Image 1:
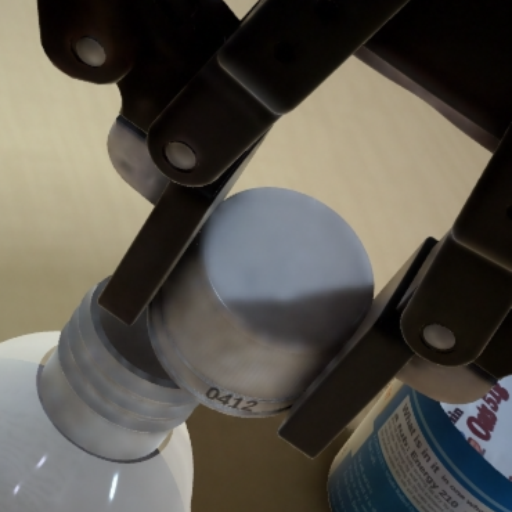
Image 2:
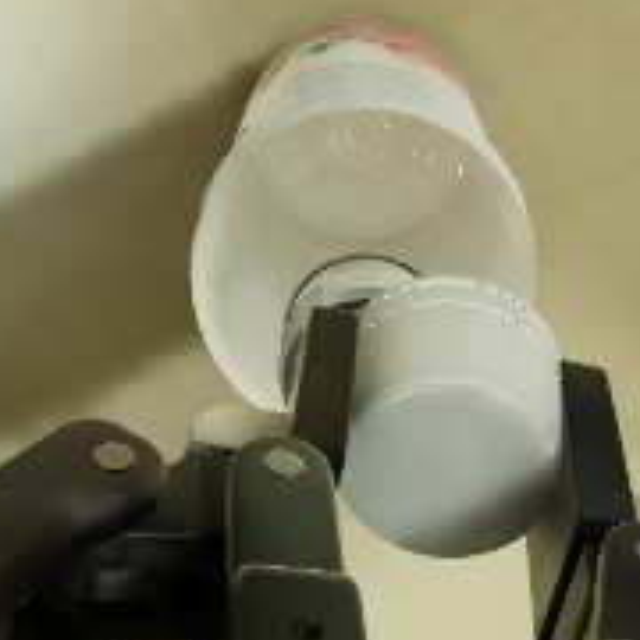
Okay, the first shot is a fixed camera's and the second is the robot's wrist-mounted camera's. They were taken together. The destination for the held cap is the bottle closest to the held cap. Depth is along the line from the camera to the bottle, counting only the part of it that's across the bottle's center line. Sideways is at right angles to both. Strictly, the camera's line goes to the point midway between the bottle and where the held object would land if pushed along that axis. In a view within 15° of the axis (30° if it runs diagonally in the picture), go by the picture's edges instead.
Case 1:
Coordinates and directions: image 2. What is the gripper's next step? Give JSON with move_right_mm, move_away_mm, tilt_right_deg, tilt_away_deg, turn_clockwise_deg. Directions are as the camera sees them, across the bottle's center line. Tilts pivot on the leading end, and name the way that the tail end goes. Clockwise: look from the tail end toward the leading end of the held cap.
{"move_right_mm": -12.4, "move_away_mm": 2.2, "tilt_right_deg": 6, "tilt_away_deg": -15, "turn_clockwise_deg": 0}
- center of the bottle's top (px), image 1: [157, 328]
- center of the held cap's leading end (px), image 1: [237, 330]
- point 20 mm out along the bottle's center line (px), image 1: [212, 252]
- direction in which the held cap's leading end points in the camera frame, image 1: [-0.25, 0.46, 0.85]
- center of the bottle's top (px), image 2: [365, 379]
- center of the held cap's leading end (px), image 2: [449, 368]
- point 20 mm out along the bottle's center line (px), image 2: [366, 433]
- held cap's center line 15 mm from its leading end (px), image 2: [447, 434]
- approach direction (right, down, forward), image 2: [0.00, -0.14, 0.99]
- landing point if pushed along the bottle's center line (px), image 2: [446, 357]
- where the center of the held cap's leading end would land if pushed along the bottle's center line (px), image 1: [224, 347]

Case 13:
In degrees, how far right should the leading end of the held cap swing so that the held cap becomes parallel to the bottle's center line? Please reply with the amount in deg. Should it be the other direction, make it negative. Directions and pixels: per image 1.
-1
